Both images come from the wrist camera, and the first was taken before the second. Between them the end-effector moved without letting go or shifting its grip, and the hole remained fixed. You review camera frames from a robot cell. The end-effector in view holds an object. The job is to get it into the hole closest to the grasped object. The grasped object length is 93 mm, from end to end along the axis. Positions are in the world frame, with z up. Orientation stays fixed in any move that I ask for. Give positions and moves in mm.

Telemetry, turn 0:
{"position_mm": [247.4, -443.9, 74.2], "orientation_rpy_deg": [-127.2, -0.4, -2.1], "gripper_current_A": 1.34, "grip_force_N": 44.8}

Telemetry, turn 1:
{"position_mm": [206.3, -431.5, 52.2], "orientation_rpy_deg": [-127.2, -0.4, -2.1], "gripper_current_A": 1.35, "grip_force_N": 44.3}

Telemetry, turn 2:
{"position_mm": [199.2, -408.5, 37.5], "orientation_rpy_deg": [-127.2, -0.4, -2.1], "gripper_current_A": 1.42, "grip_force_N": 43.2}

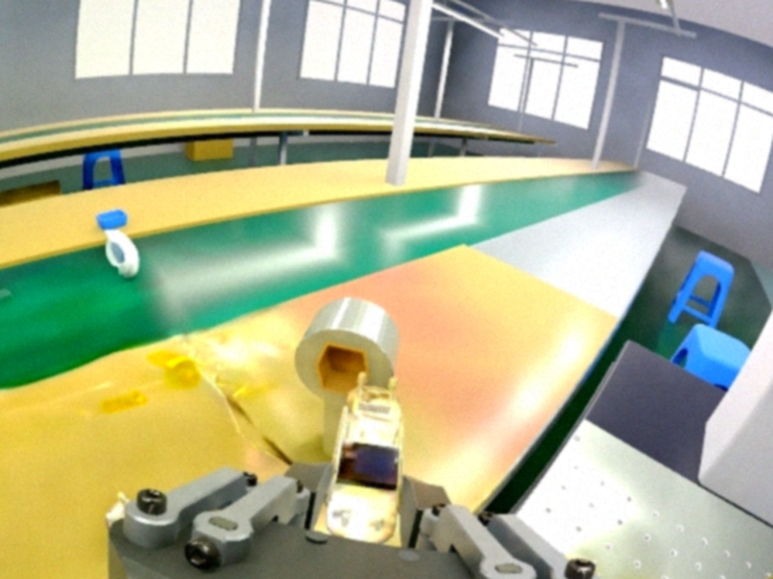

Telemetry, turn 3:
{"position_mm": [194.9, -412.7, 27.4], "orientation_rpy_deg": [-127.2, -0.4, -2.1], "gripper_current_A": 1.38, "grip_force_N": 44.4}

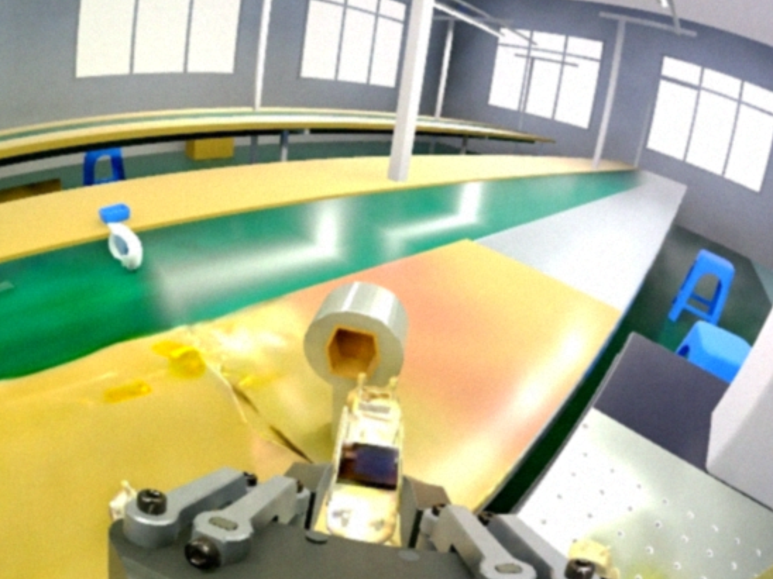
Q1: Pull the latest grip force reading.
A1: 44.4 N
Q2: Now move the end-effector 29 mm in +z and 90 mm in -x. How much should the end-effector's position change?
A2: [-90.0, 0.0, 29.0]
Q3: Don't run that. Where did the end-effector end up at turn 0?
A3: [247.4, -443.9, 74.2]
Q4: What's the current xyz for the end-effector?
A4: [194.9, -412.7, 27.4]
